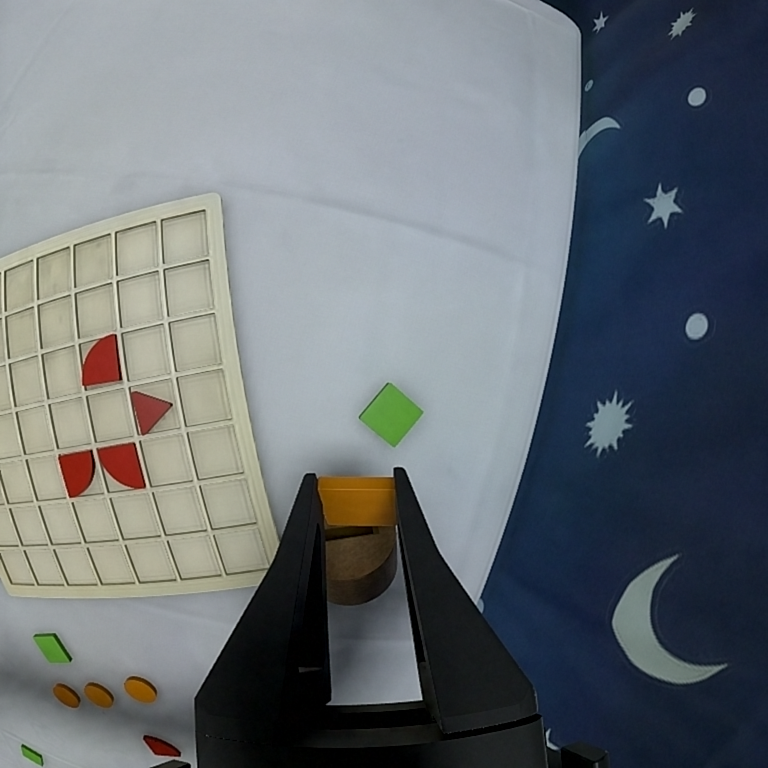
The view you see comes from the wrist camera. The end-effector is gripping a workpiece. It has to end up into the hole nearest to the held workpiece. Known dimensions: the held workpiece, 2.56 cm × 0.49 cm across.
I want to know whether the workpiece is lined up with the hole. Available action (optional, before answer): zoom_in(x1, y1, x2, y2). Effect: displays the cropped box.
zoom_in(280, 460, 450, 630)
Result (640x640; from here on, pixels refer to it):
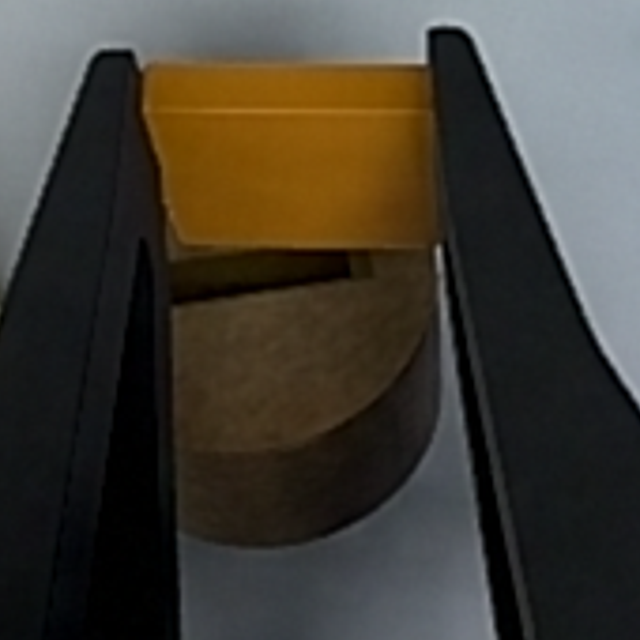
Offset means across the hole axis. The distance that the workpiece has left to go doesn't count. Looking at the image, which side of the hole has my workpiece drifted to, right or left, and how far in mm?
Right, 8.9 mm
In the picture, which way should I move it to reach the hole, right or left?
left
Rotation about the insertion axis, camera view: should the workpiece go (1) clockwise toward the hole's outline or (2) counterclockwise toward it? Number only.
2
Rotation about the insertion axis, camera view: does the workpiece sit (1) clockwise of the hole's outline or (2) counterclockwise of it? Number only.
1
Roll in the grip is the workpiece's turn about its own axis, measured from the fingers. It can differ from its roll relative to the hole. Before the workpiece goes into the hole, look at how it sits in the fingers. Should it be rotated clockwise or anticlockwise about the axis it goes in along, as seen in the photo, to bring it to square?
It should be rotated anticlockwise.
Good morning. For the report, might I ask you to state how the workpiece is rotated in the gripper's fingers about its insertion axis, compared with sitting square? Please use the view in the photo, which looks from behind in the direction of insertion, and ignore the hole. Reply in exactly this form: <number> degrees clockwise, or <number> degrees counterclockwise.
5 degrees clockwise
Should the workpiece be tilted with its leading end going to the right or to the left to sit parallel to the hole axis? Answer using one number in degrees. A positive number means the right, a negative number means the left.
-1
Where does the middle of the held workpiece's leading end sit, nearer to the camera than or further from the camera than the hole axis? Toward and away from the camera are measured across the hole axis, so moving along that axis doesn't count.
Nearer
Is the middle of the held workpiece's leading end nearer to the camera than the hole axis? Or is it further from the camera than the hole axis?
Nearer
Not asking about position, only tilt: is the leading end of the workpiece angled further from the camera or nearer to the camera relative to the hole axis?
Further
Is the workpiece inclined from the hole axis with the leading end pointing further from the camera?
Yes
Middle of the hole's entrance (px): (236, 274)
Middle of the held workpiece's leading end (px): (312, 225)
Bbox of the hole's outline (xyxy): [122, 237, 352, 311]
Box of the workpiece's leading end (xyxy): [180, 201, 443, 248]
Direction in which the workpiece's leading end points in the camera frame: [0.04, 0.73, 0.69]
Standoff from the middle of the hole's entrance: 26.8 mm
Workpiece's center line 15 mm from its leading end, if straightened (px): (298, 136)
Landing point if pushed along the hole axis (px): (331, 352)
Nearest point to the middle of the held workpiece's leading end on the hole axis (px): (204, 141)
